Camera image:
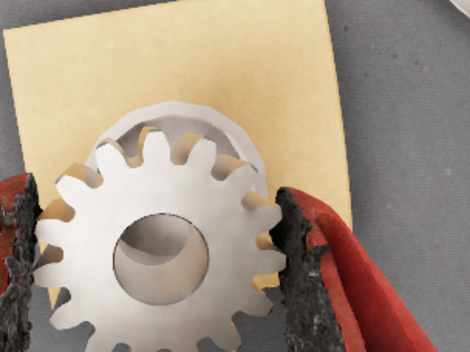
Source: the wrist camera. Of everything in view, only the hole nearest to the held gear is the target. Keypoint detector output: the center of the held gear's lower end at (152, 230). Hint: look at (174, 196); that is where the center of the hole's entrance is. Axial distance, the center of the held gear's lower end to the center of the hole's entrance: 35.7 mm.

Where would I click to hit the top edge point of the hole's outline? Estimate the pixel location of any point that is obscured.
(175, 114)

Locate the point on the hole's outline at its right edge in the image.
(255, 195)

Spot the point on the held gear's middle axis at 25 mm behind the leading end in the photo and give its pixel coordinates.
(161, 260)

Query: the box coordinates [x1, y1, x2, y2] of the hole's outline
[92, 114, 254, 273]

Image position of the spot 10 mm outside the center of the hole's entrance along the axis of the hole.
(177, 205)

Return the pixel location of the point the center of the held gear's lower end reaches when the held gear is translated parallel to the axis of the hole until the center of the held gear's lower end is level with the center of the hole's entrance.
(147, 193)

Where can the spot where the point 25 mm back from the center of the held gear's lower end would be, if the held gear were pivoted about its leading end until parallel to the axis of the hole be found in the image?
(158, 271)

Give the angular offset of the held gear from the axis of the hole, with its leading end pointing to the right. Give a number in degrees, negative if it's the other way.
-1

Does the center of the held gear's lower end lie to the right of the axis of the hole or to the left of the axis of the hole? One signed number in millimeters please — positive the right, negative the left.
-7.3

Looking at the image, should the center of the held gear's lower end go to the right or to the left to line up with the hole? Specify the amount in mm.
Right, 7.3 mm

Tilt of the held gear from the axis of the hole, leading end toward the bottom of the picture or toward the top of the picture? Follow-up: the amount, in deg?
Down, 5°

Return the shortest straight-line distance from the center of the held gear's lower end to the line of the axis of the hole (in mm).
7.4 mm

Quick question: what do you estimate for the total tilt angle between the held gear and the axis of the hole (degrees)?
5°
